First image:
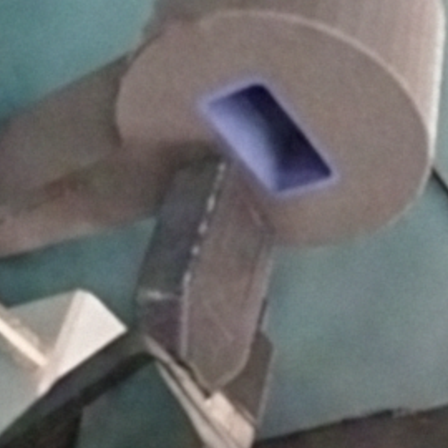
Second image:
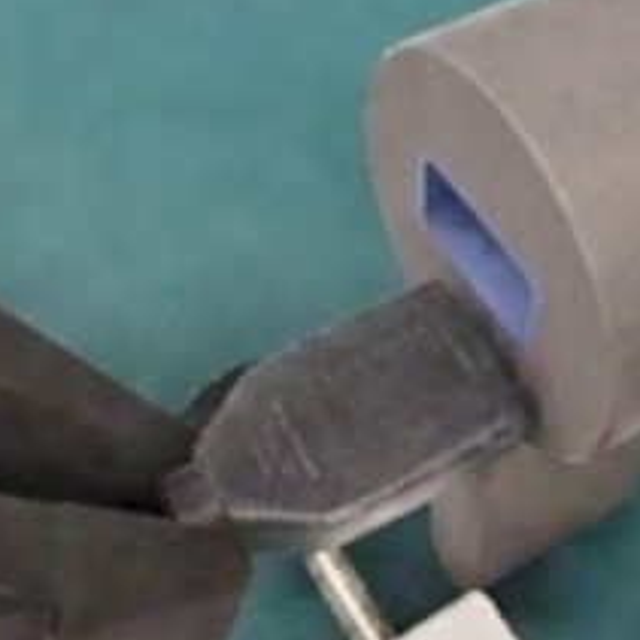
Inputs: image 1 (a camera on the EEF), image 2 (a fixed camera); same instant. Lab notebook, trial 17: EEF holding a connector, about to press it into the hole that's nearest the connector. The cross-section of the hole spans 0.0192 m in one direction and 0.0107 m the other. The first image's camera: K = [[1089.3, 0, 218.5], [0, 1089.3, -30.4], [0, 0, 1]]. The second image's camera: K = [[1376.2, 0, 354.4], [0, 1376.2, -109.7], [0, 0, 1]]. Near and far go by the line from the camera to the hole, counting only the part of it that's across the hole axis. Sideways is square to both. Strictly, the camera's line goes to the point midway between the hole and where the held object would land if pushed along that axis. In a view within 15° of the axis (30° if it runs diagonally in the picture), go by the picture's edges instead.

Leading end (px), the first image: (228, 197)
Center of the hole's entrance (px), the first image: (268, 140)
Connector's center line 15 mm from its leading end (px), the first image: (203, 280)
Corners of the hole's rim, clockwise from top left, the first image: (198, 105), (261, 80), (337, 175), (274, 195)
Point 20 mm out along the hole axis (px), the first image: (239, 253)
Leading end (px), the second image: (481, 359)
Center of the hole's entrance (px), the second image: (474, 250)
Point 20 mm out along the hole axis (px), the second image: (302, 333)
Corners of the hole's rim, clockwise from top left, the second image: (425, 153), (534, 282), (525, 351), (421, 221)
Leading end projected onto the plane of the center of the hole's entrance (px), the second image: (498, 350)
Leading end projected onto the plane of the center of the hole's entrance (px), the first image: (231, 186)

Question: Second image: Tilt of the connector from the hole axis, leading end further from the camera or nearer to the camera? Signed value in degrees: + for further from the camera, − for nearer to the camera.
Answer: -1

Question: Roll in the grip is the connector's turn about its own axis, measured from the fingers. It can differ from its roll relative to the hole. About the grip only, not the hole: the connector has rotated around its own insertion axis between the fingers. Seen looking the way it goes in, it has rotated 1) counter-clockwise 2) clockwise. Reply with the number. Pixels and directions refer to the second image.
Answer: 2

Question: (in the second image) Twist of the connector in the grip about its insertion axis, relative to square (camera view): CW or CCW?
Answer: CW

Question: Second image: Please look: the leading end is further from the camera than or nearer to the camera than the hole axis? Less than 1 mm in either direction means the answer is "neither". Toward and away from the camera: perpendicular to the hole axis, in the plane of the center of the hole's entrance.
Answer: Further

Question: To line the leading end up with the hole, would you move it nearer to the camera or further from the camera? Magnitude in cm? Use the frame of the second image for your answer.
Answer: 0.6 cm nearer

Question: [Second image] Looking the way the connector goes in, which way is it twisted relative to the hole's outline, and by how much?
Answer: Clockwise, 9°

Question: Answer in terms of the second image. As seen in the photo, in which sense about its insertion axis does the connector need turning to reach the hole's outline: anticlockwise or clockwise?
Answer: anticlockwise

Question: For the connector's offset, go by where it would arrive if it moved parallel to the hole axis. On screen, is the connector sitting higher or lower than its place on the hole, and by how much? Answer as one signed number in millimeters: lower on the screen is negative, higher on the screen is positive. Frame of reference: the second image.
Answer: -10 mm

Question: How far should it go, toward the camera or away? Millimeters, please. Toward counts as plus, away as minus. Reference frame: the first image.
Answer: +11 mm

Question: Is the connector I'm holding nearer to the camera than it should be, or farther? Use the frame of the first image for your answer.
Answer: It's farther than it should be.
